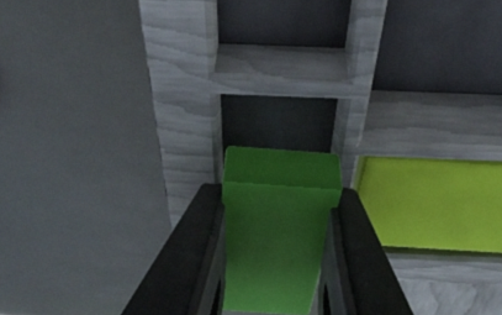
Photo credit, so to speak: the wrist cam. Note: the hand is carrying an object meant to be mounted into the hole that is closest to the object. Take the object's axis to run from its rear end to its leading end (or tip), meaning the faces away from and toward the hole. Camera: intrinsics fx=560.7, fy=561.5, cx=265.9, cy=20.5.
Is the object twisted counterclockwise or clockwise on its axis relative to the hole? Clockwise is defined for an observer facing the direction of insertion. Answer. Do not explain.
clockwise
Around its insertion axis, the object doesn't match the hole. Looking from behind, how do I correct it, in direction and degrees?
Counter-clockwise by 3°
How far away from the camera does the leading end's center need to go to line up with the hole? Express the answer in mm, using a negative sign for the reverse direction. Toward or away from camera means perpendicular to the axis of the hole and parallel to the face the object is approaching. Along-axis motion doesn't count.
-7.1
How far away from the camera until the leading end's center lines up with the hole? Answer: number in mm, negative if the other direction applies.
-7.1
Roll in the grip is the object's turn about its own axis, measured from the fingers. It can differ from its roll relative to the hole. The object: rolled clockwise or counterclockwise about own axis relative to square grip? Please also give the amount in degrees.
2° clockwise
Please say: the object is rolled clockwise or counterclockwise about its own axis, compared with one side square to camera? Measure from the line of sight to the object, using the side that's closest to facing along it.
clockwise
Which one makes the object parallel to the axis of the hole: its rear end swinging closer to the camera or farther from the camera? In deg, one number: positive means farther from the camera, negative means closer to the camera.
0
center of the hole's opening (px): (275, 186)
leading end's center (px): (272, 220)
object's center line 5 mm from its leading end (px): (272, 245)
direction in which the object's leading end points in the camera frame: [0.03, -0.61, 0.79]
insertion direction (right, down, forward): [0.03, -0.61, 0.79]
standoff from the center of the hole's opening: 2.7 mm
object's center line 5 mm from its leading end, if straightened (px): (272, 245)
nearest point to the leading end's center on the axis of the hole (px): (275, 198)
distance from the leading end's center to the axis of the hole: 7.1 mm
